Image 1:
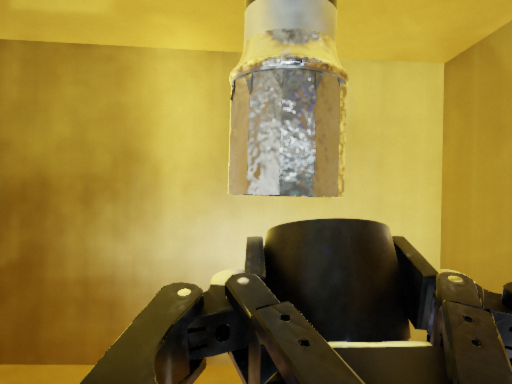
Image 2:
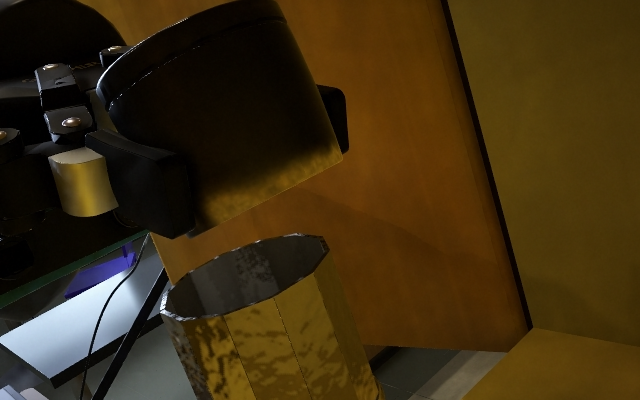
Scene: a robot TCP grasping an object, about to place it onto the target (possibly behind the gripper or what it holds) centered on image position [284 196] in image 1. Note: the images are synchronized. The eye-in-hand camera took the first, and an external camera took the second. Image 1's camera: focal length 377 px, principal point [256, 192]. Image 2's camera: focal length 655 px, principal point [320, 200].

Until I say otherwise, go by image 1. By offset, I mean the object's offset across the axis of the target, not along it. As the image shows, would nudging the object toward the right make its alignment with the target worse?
Yes
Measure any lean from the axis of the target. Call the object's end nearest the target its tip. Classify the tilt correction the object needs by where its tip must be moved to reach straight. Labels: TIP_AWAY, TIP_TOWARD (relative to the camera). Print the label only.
TIP_TOWARD
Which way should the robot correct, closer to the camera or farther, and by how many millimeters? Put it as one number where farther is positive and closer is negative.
+0.8 mm
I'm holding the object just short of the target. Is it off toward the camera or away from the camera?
It's off toward the camera.
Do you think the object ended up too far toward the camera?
Yes
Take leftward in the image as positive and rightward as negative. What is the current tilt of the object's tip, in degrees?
4°
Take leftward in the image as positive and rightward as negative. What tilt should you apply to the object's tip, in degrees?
-4°
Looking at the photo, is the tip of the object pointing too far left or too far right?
It's pointing too far left.
